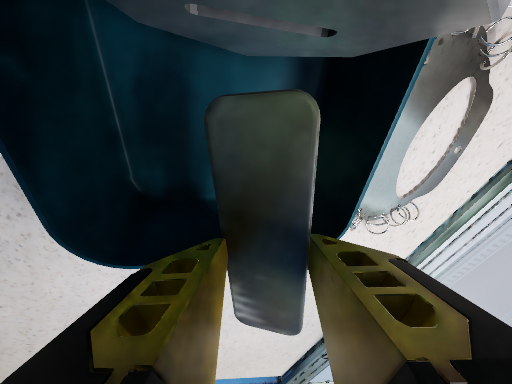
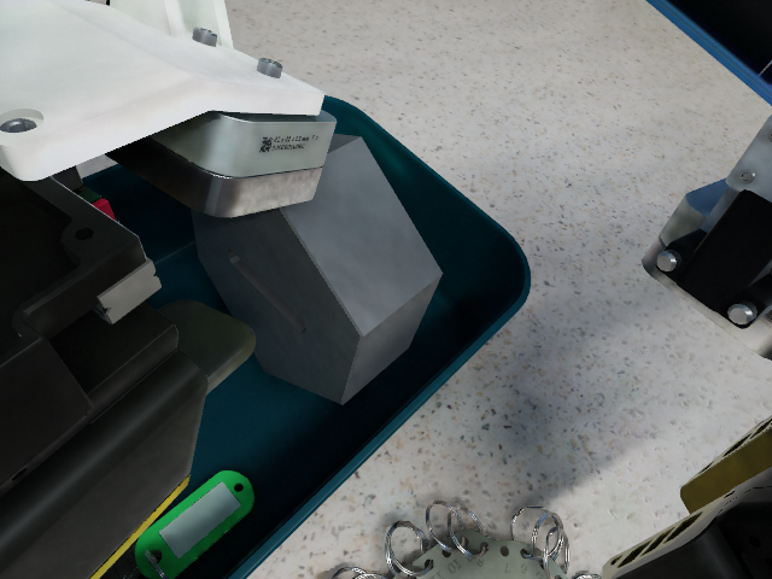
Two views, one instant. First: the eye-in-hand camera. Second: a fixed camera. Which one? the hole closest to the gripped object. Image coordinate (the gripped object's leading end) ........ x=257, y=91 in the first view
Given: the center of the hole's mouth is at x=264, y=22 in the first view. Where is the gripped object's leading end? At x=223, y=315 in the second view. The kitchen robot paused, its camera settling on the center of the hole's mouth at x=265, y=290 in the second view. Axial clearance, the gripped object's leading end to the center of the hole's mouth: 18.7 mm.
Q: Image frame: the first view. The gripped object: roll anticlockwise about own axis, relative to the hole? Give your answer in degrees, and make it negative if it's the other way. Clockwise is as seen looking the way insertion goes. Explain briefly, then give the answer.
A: Across its leading end, its midline runs from x=213, y=95 to x=307, y=87
Matched to the hole, that would run from x=208, y=94 to x=304, y=89
So it's rolled about 22° anticlockwise
Final answer: 22
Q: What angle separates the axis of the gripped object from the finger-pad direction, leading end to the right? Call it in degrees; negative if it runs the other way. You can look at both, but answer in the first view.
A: 0
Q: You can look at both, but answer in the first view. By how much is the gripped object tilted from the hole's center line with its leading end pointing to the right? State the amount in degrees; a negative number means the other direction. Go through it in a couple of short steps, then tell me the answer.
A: Leading end at x=257, y=91
50 mm back along its center line: x=262, y=213
If it were straight, that would be at x=245, y=209
The difference has a component of 16.5 px to the right
At about 2.11 px/mm, that's 16.5 / 2.11 = 7.8 mm
Its tail end leans asin(7.8 / 50) = 9° that way, so its leading end points to the left
Final answer: -9
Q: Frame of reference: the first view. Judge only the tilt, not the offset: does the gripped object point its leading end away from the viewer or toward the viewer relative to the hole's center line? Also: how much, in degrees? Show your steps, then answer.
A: If it were straight, the gripped object would be seen about 90° from end-on
It's seen about 86° from end-on
Its tail end leans 90 - 86 = 4° toward the viewer, so its leading end points away from the viewer
Final answer: 4° away
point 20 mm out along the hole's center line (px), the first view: x=257, y=96
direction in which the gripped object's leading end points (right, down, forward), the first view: [-0.05, -0.91, -0.41]
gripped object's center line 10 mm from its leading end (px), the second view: x=202, y=332
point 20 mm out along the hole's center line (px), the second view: x=220, y=318
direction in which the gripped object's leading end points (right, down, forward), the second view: [0.55, -0.54, 0.64]
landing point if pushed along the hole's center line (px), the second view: x=264, y=289
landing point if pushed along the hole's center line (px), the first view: x=263, y=22
